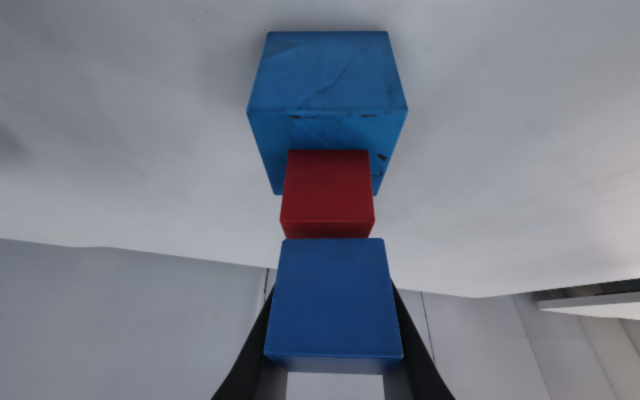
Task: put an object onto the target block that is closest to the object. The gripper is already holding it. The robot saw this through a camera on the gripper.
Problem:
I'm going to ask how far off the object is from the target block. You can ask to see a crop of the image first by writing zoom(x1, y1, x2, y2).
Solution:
zoom(190, 150, 440, 400)
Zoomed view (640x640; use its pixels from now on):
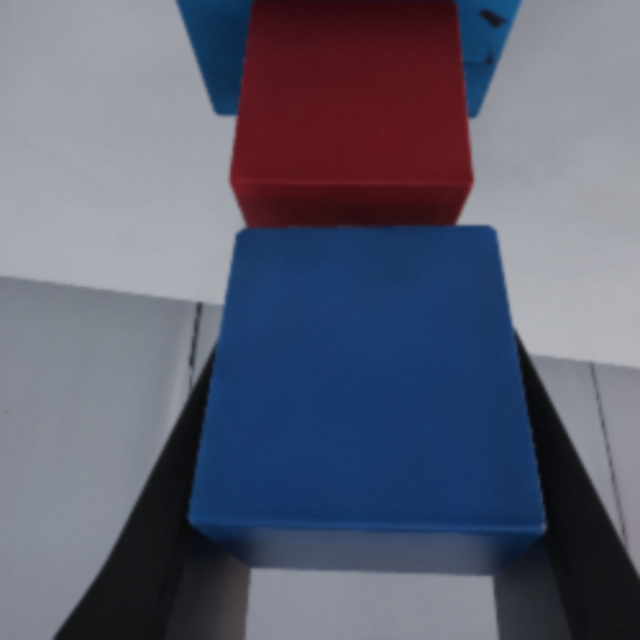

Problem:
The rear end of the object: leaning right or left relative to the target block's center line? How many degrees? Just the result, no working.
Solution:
0°

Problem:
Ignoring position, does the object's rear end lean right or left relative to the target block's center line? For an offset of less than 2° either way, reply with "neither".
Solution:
neither

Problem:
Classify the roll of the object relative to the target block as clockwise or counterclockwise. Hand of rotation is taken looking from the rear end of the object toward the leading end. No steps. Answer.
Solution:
Counterclockwise

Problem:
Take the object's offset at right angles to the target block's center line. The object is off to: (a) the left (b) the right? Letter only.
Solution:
b

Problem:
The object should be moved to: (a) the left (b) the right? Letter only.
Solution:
a

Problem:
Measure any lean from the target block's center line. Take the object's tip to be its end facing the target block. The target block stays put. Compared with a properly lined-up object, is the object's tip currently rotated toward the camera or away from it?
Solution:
The tip is rotated 12° away from the camera.

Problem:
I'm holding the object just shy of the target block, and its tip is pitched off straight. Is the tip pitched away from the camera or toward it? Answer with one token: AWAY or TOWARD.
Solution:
AWAY
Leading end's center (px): [367, 285]
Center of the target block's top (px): [349, 230]
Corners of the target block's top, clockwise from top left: [225, 182], [477, 185], [439, 266], [257, 263]
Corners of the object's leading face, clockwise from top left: [234, 225], [496, 221], [471, 332], [272, 331]
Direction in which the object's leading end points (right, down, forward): [0.03, -0.74, 0.67]
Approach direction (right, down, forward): [0.02, -0.86, 0.51]
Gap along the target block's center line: 7.3 mm
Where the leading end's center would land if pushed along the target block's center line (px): [366, 231]
